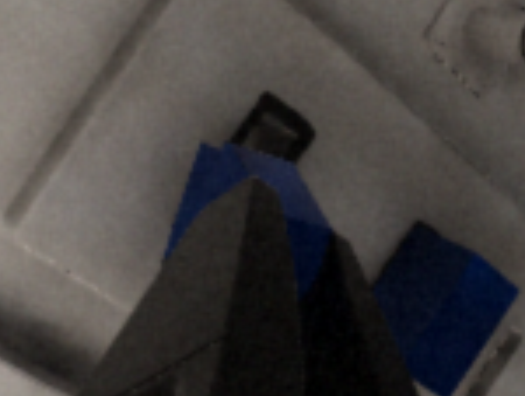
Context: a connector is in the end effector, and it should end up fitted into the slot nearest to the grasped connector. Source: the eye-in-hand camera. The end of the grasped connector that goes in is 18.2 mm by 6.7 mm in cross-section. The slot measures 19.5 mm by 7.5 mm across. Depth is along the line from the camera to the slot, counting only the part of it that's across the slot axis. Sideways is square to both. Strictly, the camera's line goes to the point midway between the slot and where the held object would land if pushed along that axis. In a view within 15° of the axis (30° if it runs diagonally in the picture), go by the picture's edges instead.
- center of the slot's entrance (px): (246, 178)
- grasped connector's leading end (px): (201, 209)
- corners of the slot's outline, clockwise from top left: (266, 109), (301, 137), (227, 246), (190, 220)
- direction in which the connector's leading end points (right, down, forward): [-0.40, -0.27, 0.87]
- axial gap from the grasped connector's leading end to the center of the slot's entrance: 2.7 mm
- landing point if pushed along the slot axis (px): (193, 204)

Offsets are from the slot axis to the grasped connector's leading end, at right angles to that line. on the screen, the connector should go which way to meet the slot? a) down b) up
b

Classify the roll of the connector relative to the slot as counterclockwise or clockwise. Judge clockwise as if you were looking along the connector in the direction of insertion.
counterclockwise

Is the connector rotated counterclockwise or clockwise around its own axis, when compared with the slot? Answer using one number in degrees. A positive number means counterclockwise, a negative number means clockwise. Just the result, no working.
17

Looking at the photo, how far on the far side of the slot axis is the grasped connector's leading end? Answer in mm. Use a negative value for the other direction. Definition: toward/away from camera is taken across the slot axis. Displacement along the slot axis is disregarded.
-5.6

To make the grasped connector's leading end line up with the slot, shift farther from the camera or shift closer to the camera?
farther
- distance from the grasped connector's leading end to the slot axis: 9.0 mm
